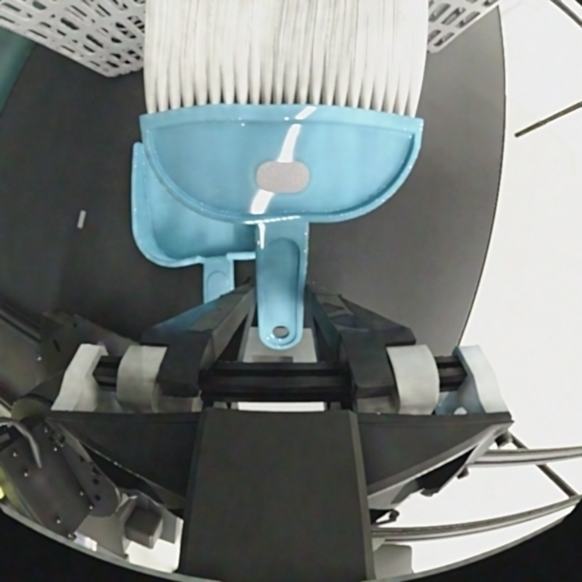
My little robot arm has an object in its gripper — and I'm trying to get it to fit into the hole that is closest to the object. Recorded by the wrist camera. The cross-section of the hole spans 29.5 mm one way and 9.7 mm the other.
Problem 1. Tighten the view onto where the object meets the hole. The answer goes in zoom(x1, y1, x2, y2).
zoom(170, 200, 400, 430)
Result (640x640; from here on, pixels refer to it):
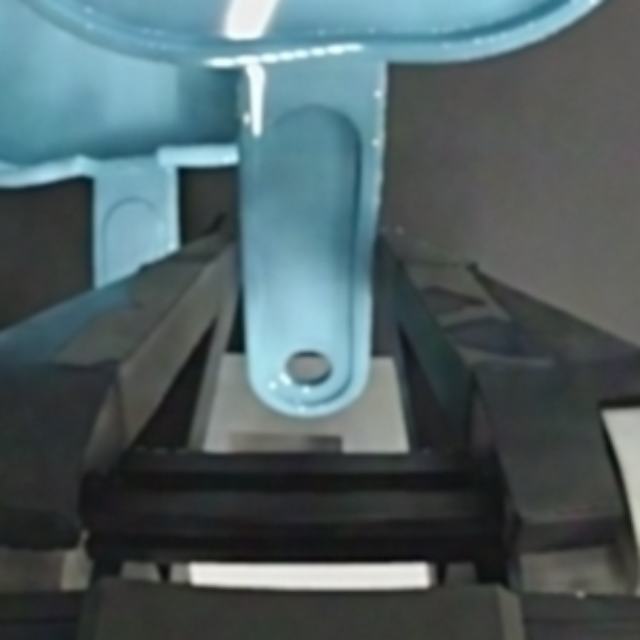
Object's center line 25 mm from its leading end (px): [308, 325]
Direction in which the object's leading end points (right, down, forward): [-0.04, 0.82, 0.57]
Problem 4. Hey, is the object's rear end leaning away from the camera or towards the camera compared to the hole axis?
Towards
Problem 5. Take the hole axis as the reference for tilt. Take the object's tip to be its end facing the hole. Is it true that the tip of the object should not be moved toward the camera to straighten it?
No
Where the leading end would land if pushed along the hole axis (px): [305, 448]
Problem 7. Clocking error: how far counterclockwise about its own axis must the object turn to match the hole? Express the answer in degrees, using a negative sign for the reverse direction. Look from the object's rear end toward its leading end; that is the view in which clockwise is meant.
-1
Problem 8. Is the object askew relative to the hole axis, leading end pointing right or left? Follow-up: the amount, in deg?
0 degrees
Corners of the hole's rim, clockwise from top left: [225, 430], [342, 434], [343, 462], [220, 458]
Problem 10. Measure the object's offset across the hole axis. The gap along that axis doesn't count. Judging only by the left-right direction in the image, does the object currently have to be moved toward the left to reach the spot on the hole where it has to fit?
Yes
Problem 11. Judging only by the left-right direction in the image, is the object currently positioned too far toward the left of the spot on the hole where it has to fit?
No
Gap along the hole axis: 13.5 mm
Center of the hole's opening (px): [282, 446]
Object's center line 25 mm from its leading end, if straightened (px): [307, 319]
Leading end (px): [305, 407]
